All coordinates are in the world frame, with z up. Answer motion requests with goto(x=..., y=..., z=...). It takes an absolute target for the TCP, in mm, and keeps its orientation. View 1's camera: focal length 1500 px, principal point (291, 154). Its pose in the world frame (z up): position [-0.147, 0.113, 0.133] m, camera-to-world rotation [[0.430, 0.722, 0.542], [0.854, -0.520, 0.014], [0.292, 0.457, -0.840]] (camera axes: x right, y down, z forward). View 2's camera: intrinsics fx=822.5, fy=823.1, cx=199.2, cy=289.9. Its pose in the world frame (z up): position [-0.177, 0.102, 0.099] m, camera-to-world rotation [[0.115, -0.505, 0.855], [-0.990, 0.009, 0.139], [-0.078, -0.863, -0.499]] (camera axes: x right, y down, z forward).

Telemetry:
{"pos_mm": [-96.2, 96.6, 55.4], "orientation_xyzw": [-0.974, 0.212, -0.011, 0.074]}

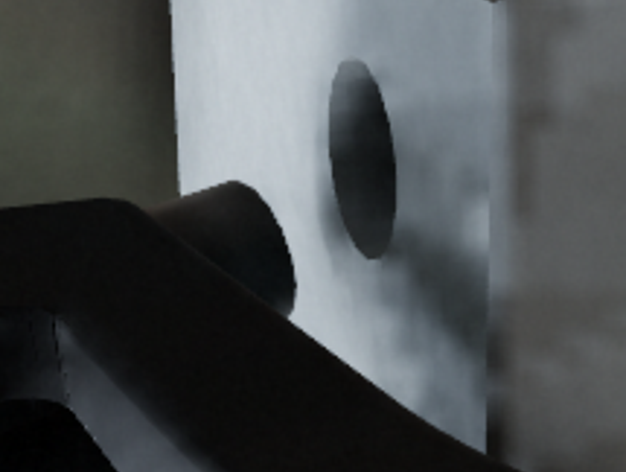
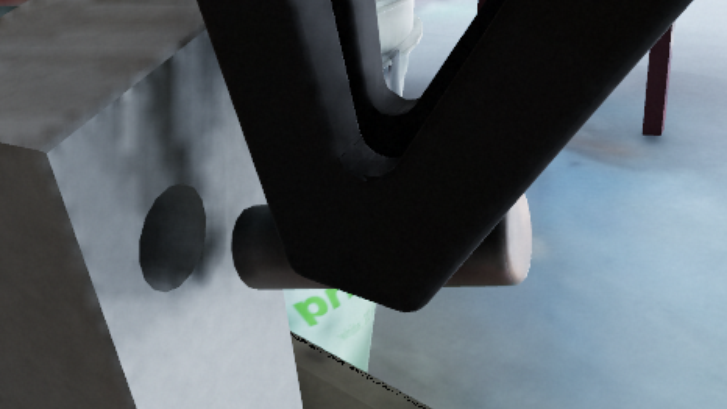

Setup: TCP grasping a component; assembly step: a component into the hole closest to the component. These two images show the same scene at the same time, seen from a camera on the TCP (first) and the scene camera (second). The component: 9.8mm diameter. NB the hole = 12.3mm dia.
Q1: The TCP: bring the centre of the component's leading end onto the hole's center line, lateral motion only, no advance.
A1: goto(x=-103.3, y=100.5, z=59.2)
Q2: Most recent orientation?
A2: [-0.974, 0.212, -0.011, 0.074]
